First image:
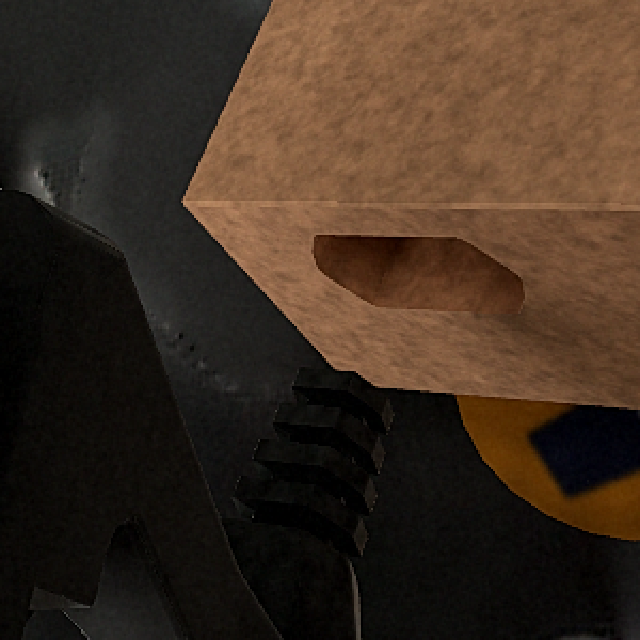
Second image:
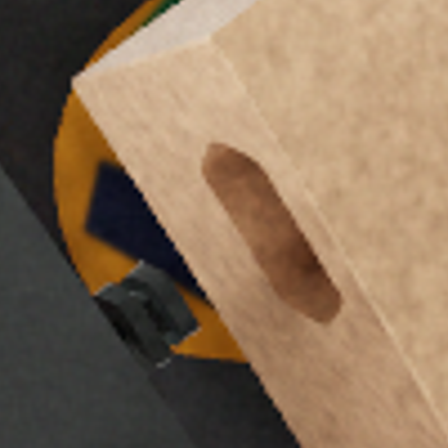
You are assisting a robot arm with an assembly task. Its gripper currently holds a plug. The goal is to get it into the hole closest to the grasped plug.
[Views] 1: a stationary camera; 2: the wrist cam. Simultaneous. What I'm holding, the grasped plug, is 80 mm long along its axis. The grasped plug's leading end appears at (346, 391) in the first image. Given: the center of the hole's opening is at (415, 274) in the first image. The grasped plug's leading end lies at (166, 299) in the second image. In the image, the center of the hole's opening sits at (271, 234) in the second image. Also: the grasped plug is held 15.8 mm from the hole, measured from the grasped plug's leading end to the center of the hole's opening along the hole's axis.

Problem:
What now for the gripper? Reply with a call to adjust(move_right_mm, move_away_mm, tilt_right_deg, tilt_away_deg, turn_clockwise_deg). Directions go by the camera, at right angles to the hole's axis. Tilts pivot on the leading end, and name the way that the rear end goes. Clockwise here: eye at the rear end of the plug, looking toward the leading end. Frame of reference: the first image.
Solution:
adjust(2.6, -0.2, 0, 1, 0)
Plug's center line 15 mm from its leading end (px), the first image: (298, 520)
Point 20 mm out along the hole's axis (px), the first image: (357, 435)
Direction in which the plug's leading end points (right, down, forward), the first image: [0.35, -0.80, 0.49]
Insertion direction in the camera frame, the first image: [0.36, -0.80, 0.48]
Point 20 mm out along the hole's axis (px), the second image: (143, 337)
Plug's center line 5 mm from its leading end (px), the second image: (133, 325)
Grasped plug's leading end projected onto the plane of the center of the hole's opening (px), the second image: (267, 218)
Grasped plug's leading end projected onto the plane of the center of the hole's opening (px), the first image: (393, 266)
